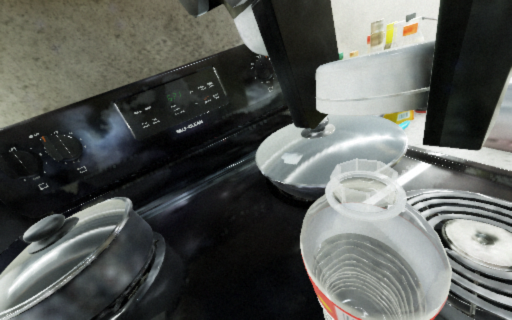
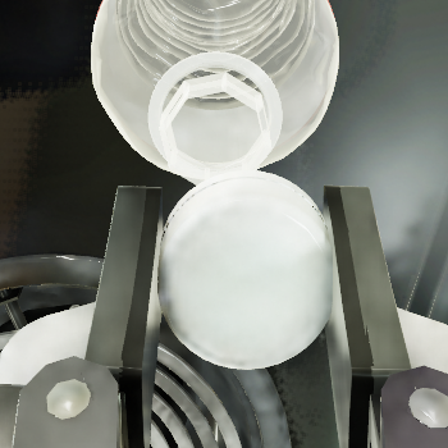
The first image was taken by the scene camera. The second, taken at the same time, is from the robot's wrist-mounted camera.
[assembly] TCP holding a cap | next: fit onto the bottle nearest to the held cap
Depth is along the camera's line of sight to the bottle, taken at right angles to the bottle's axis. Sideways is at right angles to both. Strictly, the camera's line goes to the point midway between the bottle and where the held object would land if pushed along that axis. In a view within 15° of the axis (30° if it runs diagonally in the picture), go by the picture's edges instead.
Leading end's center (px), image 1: (372, 101)
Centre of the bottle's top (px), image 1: (362, 174)
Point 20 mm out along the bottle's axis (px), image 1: (362, 128)
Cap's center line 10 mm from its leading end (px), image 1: (375, 59)
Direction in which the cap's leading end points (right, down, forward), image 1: [0.21, 0.89, 0.41]
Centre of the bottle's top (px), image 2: (215, 138)
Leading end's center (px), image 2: (245, 252)
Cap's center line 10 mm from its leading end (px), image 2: (245, 280)
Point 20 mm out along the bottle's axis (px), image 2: (214, 185)
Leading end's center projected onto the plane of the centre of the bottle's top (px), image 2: (241, 165)
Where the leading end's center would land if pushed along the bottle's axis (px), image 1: (369, 187)
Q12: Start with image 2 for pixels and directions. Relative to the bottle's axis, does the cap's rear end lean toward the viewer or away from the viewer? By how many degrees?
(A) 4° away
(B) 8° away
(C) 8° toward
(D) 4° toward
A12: C
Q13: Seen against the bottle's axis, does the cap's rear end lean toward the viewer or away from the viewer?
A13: Toward
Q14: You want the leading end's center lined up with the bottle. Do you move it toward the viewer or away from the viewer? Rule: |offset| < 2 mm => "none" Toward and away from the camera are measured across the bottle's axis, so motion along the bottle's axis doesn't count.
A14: Toward
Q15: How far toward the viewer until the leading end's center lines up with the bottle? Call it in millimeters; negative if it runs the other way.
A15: 6
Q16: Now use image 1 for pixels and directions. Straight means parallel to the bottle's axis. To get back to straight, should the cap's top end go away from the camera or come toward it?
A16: Toward
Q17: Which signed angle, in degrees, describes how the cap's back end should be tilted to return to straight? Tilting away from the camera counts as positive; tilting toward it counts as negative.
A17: -8°
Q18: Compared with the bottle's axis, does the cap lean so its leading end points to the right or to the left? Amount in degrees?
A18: Left, 3°
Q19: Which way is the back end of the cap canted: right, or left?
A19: It's canted right.
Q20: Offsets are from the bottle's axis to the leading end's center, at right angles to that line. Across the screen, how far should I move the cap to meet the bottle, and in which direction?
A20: 3 mm to the left
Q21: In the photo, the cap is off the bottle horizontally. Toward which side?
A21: The right side
